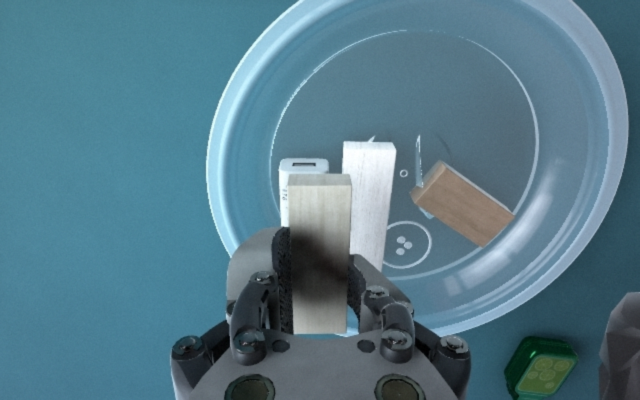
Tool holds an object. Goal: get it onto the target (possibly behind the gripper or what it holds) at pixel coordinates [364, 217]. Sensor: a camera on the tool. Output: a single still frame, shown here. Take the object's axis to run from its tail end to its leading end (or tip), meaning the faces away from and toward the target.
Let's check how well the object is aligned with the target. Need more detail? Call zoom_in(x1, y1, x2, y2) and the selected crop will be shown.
zoom_in(150, 40, 440, 330)
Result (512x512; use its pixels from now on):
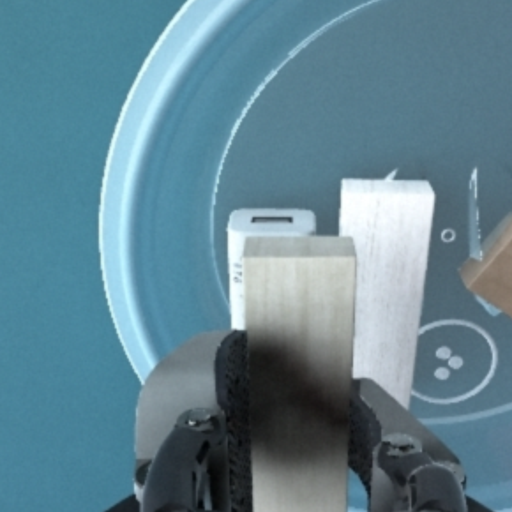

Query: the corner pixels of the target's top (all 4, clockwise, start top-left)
(343, 191), (437, 193), (409, 416), (331, 415)

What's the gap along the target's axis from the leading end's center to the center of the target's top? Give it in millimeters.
38 mm

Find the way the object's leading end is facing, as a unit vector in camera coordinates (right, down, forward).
[-0.01, -0.44, 0.90]

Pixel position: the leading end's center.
(298, 373)

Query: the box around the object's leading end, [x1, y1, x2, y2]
[244, 235, 352, 487]

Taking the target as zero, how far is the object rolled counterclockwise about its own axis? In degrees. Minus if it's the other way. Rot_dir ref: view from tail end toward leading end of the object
+1

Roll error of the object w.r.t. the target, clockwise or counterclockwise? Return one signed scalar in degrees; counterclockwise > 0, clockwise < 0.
+1

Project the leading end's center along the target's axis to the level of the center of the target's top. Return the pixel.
(298, 311)

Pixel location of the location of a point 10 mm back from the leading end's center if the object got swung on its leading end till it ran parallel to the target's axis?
(299, 393)

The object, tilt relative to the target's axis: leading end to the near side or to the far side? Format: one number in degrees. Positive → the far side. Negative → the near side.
+1

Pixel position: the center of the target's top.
(379, 313)

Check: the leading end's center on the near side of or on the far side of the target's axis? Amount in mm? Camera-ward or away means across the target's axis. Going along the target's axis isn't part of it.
near side, 5 mm

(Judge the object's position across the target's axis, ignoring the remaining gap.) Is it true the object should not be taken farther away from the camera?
No

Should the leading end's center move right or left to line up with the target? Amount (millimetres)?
right, 29 mm

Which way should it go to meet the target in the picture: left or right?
Right

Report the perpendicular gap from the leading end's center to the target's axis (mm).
29 mm
